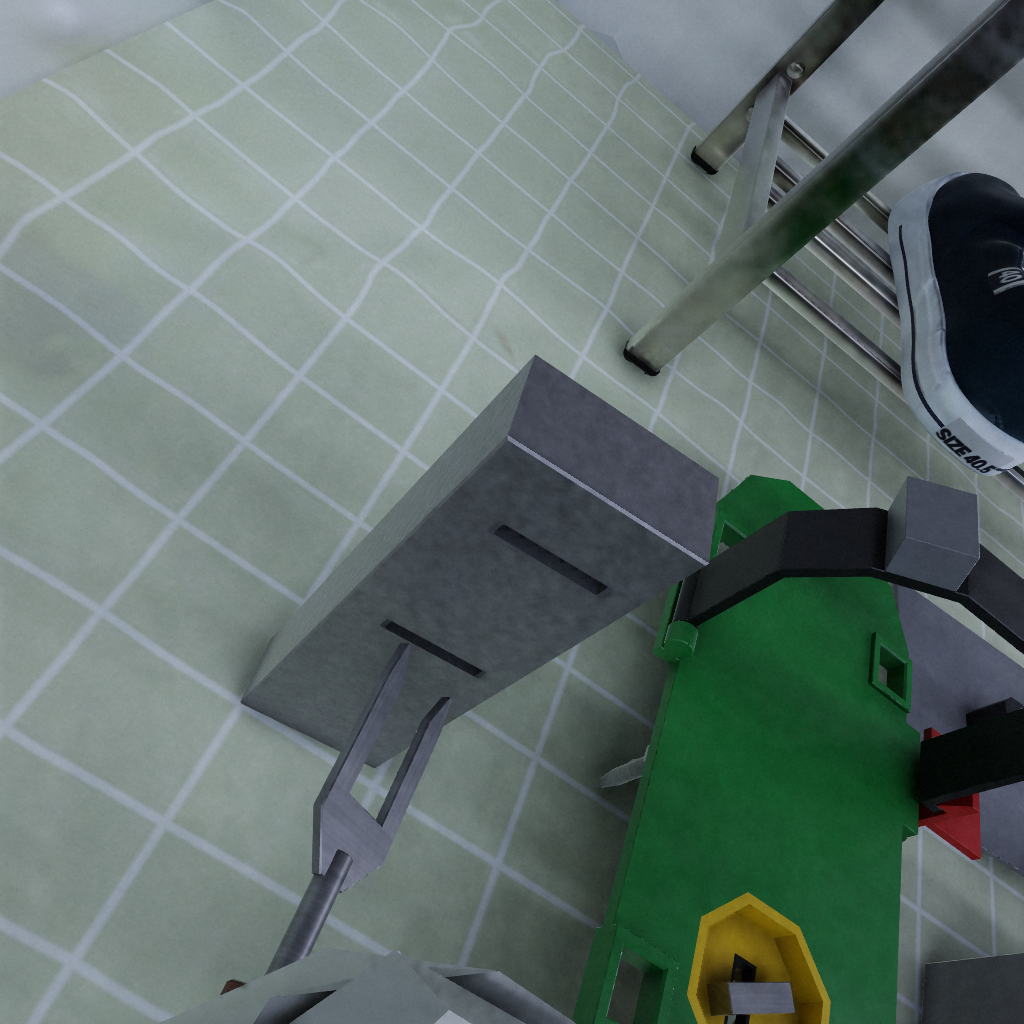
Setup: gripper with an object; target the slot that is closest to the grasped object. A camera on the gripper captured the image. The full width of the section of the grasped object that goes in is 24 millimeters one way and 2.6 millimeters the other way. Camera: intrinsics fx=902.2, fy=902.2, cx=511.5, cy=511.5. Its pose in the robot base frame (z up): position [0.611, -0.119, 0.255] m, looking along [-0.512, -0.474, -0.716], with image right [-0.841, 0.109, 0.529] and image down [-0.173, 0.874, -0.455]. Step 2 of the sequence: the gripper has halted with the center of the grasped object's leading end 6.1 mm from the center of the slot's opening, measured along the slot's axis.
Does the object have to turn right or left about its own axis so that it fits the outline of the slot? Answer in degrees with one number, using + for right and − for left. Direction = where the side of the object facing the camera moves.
-31
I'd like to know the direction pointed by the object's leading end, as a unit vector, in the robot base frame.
[-0.48, -0.88, 0.04]
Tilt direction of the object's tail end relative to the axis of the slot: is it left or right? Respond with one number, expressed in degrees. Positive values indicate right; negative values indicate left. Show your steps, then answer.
Leading end at (427, 671)
50 mm back along its center line: (328, 878)
If it were straight, that would be at (353, 887)
The difference has a component of 26.5 px left
At about 5.08 px/mm, that's 26.5 / 5.08 = 5.2 mm
Its tail end leans asin(5.2 / 50) = 6° that way, so its leading end points right
Final answer: -6
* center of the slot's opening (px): (433, 649)
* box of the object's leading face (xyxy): [399, 641, 453, 700]
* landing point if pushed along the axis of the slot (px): (434, 649)
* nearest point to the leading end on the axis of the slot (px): (426, 671)
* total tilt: 6°
